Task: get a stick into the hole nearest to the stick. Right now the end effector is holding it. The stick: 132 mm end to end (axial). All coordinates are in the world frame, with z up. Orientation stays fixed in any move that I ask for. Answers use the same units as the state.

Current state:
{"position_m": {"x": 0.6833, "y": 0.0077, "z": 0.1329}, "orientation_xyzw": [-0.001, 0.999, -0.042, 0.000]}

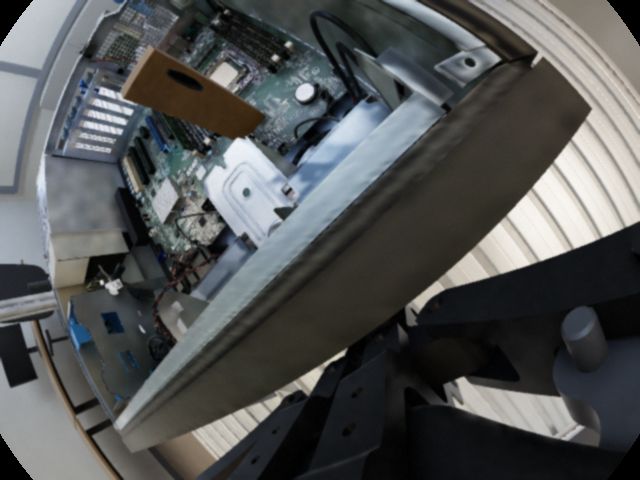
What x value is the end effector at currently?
0.6833 m
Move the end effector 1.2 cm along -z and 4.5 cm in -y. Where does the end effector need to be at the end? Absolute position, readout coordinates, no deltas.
{"x": 0.6833, "y": -0.0373, "z": 0.1209}
